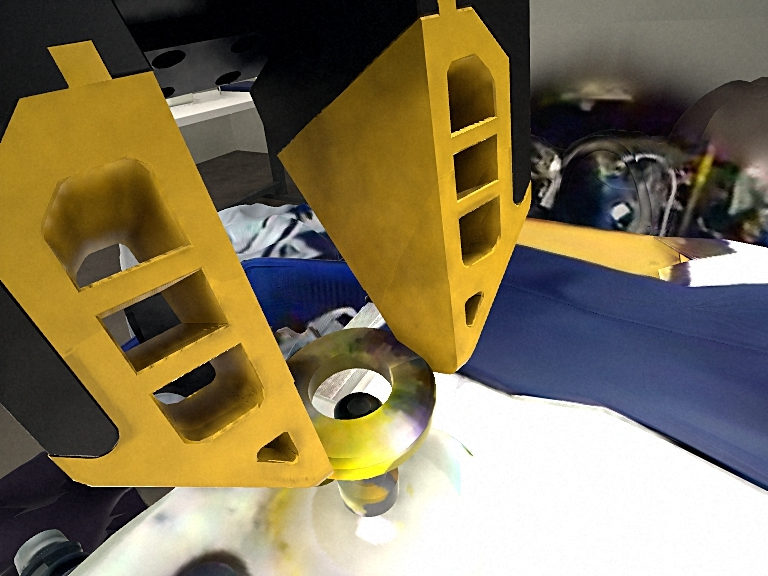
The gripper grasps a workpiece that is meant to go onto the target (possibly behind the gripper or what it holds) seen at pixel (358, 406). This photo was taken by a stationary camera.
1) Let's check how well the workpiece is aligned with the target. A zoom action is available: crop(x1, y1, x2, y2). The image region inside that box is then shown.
crop(230, 270, 490, 530)
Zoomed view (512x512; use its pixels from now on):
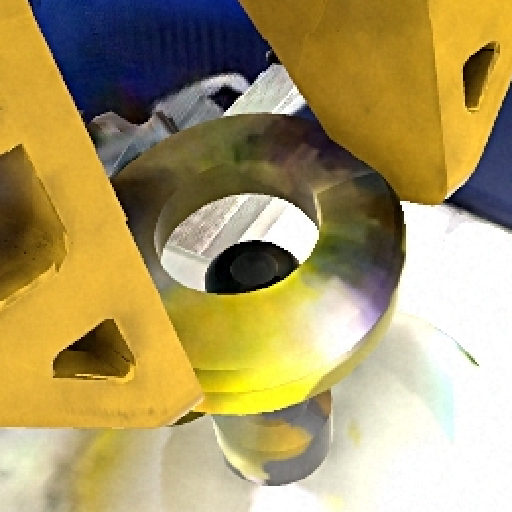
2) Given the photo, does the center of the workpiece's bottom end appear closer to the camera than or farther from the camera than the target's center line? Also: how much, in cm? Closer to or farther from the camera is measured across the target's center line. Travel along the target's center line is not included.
0.33 cm closer
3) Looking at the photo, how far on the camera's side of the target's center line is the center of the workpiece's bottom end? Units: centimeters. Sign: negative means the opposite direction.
0.33
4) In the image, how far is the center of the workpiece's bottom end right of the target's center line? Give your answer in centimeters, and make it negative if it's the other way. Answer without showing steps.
-0.06
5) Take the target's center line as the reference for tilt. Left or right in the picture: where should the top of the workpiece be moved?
Right
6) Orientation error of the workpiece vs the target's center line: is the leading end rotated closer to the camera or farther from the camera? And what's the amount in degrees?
5° farther
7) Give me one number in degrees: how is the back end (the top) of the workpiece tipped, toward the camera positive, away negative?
+5°
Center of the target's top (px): [253, 268]
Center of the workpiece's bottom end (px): [246, 255]
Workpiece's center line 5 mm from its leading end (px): [241, 225]
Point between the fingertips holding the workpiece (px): [301, 286]
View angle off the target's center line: 44°
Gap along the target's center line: 0.54 cm
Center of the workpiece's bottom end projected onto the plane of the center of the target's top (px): [250, 290]
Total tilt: 6°
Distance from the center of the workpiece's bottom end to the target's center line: 0.33 cm
